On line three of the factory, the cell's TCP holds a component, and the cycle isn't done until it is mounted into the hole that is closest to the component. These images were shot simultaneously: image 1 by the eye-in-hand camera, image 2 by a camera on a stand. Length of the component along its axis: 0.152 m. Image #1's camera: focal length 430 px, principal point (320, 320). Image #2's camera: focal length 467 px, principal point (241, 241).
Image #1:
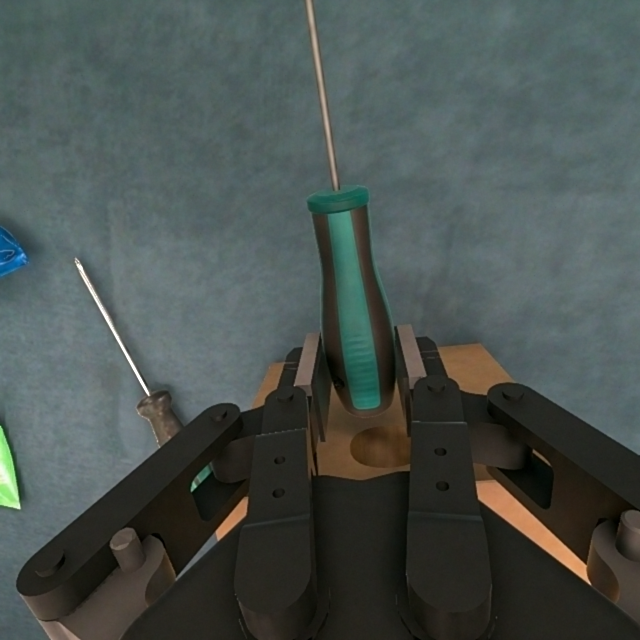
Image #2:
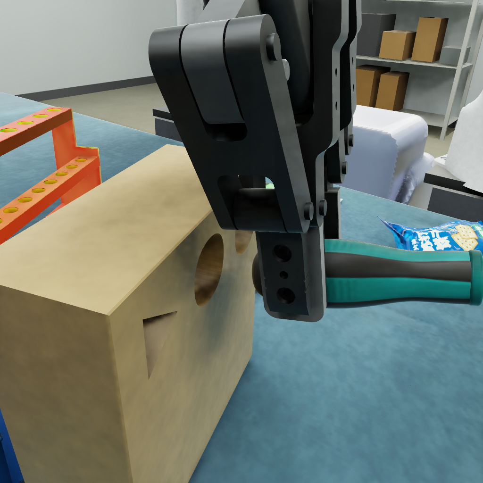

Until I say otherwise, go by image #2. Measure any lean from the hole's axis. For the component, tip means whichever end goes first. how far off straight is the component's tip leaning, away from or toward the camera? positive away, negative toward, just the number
+5°
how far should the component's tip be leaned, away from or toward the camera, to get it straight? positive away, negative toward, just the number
-5°
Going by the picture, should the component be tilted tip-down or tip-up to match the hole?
tip-up
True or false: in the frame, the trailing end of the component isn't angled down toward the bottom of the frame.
True
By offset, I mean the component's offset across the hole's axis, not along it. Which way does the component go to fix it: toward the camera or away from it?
Toward the camera, 4 mm.
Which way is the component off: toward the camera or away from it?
Away from the camera, 4 mm.
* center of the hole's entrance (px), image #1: (386, 445)
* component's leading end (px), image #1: (368, 406)
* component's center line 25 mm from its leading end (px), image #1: (360, 350)
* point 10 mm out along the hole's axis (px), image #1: (384, 422)
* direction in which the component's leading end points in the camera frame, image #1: [0.17, 0.88, 0.45]
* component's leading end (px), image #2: (256, 271)
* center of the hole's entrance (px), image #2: (209, 269)
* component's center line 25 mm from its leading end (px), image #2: (318, 272)
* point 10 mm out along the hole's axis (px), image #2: (233, 275)
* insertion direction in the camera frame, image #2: [-0.94, -0.20, 0.29]
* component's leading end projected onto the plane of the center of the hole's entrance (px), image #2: (215, 261)
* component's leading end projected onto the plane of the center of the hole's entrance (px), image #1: (372, 447)
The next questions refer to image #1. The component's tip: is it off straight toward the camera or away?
Away, by 11°.
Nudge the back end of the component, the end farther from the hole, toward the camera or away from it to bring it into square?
Away from it
